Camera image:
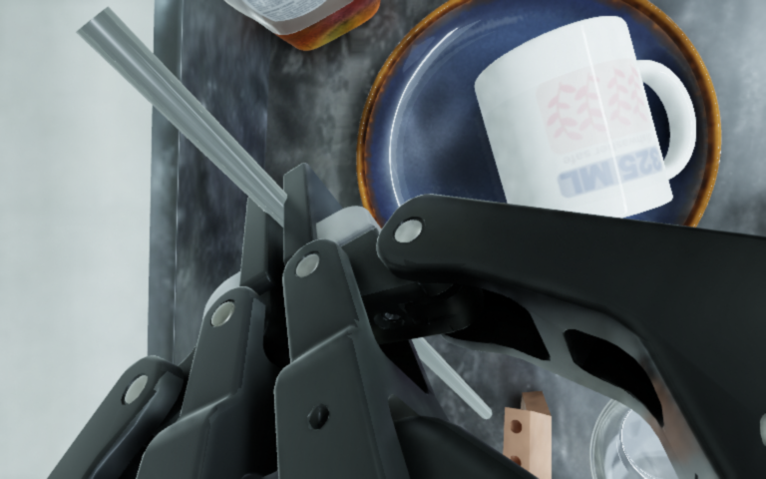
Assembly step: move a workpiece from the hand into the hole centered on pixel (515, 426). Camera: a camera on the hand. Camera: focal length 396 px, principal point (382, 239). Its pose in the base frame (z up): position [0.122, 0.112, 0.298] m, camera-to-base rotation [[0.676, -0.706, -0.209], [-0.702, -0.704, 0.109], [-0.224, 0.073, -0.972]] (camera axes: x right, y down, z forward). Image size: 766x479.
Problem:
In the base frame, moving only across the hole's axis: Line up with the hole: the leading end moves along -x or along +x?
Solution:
+x

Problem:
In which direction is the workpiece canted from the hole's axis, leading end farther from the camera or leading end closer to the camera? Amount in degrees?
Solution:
Farther, 8 degrees

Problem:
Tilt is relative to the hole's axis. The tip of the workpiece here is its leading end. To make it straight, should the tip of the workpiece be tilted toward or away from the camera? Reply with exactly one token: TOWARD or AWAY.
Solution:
TOWARD

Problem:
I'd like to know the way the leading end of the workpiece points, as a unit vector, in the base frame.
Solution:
[-0.24, -0.65, -0.72]

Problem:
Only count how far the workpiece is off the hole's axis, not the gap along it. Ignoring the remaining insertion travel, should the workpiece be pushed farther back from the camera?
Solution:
No.

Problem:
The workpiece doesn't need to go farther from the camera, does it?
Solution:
No, it doesn't.

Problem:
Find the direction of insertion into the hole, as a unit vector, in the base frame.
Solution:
[0.00, -0.64, -0.77]

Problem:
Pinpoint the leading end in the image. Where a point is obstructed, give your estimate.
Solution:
(485, 412)

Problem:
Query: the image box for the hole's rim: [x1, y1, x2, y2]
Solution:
[509, 419, 522, 433]

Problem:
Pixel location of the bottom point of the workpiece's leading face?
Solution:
(485, 419)

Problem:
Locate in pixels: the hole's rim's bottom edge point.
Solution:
(515, 433)

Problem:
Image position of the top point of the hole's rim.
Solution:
(516, 419)

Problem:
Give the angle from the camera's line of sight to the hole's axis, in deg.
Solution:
22 degrees

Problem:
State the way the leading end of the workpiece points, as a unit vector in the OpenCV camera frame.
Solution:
[0.46, 0.58, 0.68]

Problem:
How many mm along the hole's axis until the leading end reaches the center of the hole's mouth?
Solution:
27 mm

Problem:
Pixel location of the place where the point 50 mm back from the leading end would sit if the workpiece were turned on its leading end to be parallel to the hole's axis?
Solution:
(437, 402)

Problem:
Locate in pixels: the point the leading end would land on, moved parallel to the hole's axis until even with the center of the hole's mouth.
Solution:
(506, 417)

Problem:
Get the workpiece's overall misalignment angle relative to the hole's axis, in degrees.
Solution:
14 degrees

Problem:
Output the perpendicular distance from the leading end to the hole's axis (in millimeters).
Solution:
7 mm
